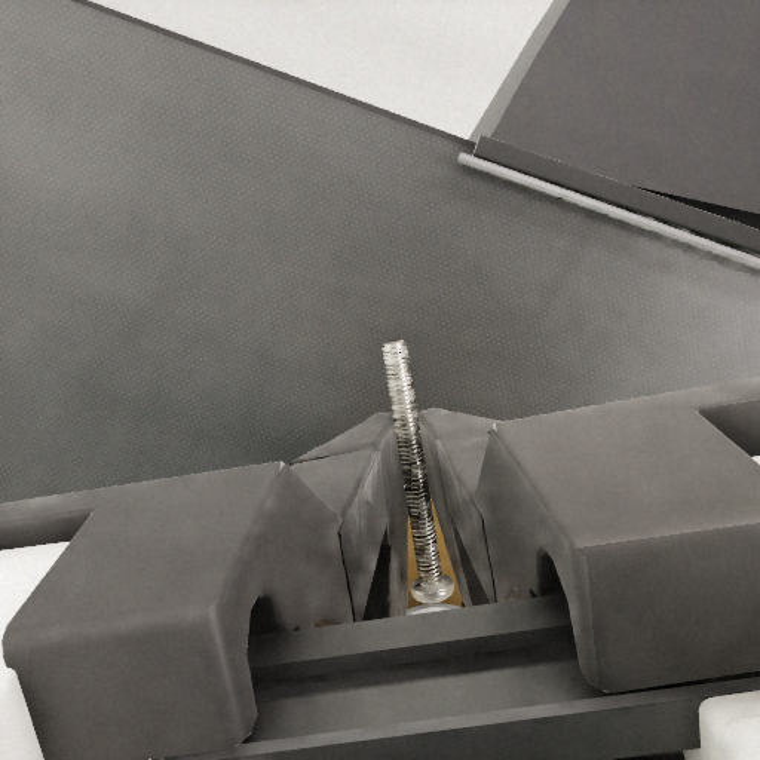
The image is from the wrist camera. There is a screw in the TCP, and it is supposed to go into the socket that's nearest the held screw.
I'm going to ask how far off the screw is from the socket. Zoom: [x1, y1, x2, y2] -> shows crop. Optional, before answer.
[280, 350, 630, 700]
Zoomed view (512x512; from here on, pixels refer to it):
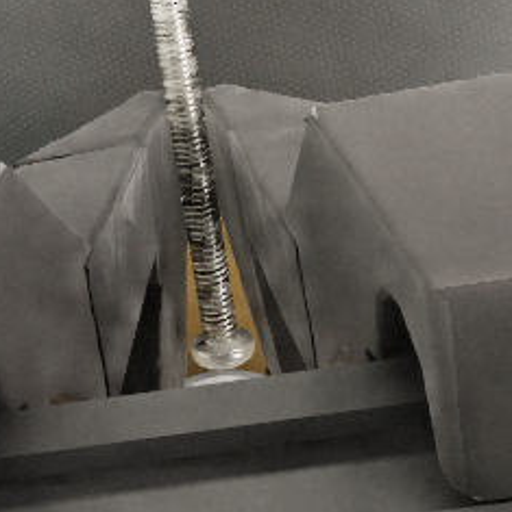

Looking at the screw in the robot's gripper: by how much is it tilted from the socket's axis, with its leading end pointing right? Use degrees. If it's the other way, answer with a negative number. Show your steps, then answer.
Leading end at (225, 362)
30 mm back along its center line: (184, 101)
If it were straight, that would be at (205, 104)
The difference has a component of 21.2 px left
At about 9.46 px/mm, that's 21.2 / 9.46 = 2.2 mm
Its back end leans asin(2.2 / 30) = 4° that way, so its leading end points right
Answer: 4

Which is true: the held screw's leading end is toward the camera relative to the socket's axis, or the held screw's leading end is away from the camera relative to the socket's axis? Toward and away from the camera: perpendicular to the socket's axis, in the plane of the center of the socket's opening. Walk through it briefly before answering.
Leading end at (225, 362), socket at (226, 404)
Gap along the axis ≈ 1.8 mm
Pushed straight in, it lands at (226, 376)
Its miss has a component of 27.8 px away from the camera
Scale that way ≈ 4.94 px/mm
Offset = 27.8 / 4.94 = 5.6 mm
Answer: away

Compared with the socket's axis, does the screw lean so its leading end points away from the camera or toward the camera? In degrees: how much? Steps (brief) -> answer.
If it were straight, the screw would be seen about 60° from end-on
It's seen about 65° from end-on
Its back end leans 65 - 60 = 5° away from the camera, so its leading end points toward the camera
Answer: toward, 5 degrees

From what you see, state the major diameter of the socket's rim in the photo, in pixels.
109 px

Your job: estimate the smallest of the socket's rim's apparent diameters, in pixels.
60 px

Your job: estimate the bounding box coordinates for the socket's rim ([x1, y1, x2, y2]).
[172, 375, 281, 435]

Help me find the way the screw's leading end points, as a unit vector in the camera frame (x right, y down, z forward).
[0.16, 0.98, 0.15]

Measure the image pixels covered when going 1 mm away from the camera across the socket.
5.2

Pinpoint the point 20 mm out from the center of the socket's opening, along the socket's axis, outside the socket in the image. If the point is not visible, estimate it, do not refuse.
(213, 230)

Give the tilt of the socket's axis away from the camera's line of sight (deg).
58 degrees
